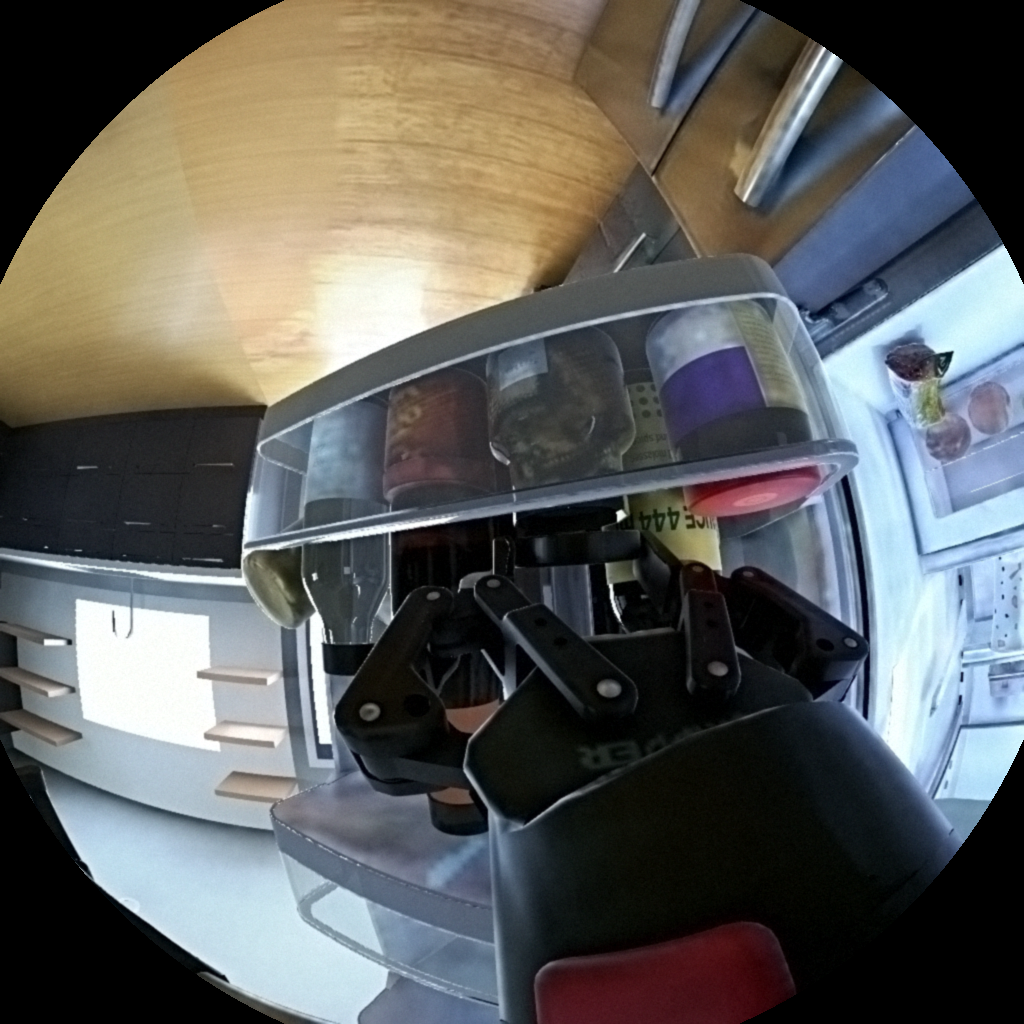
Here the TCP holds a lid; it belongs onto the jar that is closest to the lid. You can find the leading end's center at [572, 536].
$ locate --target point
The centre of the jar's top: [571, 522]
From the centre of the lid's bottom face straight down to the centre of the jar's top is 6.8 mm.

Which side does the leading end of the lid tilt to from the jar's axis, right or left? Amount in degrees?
Right, 1°
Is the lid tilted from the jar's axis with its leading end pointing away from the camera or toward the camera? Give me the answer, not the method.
Toward
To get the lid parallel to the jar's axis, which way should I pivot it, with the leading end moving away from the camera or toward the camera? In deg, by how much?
Away, 8°
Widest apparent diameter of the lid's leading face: 134 px
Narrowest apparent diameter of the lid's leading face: 6 px
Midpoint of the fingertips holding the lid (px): [571, 551]
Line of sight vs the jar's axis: 78°
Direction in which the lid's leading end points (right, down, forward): [-0.06, -0.99, 0.11]
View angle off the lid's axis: 88°
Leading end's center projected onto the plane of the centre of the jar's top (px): [571, 521]
